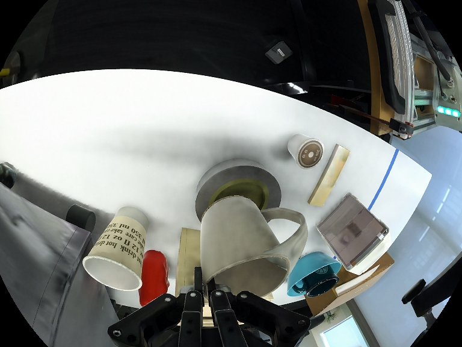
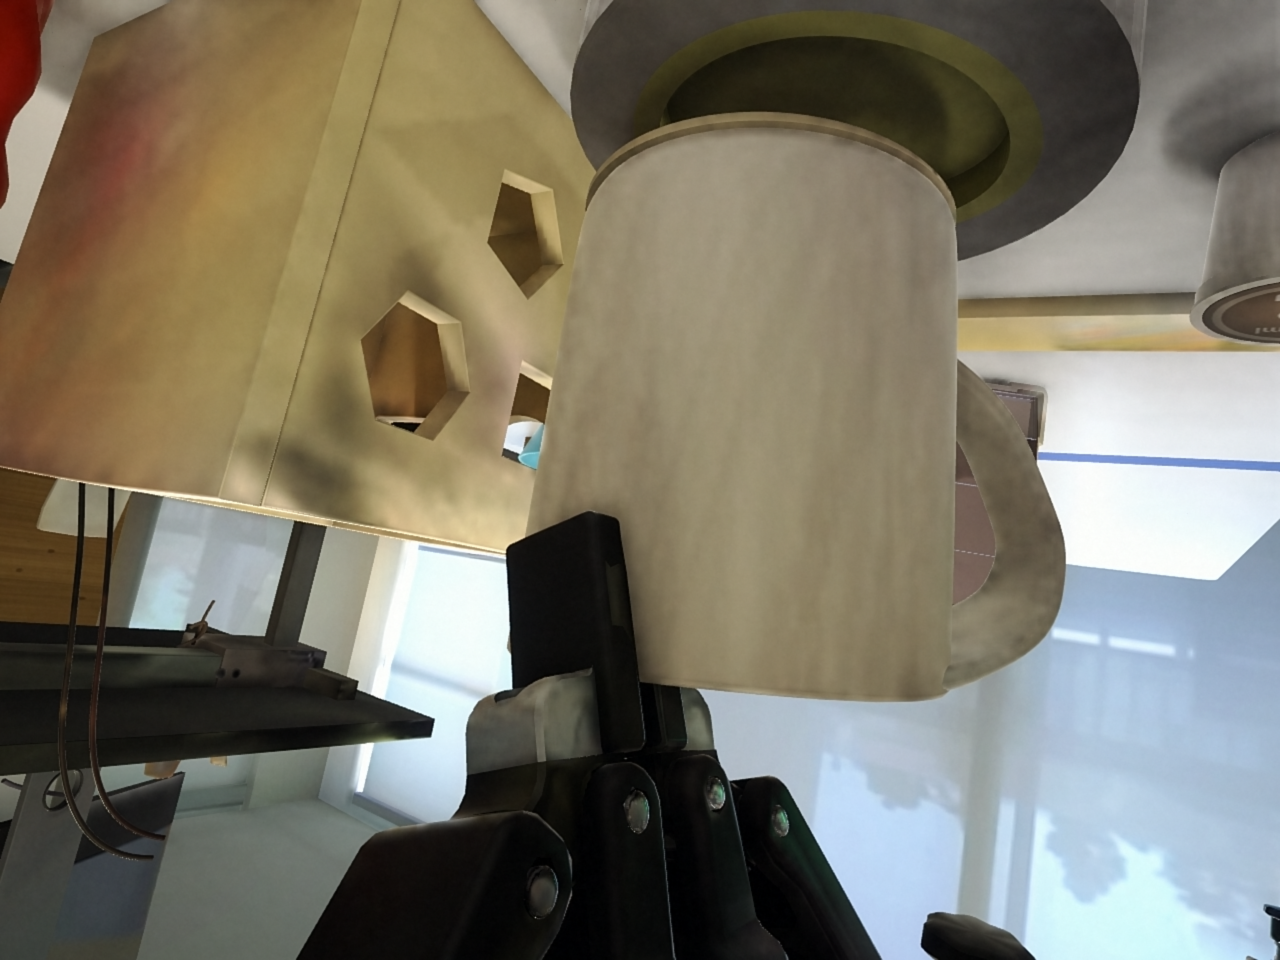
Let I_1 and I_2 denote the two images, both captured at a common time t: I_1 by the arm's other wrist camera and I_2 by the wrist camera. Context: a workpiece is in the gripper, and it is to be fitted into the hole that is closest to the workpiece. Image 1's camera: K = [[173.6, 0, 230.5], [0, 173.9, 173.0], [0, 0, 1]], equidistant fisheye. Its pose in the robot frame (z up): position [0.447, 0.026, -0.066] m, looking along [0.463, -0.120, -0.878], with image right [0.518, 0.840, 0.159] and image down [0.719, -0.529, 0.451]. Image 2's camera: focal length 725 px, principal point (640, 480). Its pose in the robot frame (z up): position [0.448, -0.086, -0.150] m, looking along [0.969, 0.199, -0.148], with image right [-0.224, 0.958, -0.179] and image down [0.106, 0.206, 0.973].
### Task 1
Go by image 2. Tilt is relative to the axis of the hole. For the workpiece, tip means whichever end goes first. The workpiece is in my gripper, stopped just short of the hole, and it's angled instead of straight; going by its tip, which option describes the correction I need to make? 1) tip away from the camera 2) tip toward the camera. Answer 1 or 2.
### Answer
2
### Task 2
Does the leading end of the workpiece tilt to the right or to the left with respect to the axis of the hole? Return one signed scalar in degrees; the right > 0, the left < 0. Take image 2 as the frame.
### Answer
-3
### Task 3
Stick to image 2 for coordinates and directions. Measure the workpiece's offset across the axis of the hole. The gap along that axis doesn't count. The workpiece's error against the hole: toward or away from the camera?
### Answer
Toward
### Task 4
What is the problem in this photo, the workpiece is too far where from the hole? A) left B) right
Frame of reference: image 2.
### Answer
A
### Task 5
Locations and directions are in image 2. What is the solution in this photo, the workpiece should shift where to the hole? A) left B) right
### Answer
B
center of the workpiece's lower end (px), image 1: (230, 220)
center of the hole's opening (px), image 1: (240, 206)
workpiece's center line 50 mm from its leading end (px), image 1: (237, 247)
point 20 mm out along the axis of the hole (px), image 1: (242, 214)
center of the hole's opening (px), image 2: (825, 157)
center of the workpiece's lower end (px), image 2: (763, 226)
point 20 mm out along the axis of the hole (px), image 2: (814, 228)
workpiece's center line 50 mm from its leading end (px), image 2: (742, 430)
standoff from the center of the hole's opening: 29 mm
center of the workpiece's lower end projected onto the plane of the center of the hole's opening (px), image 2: (782, 115)
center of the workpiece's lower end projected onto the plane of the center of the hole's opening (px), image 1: (227, 207)
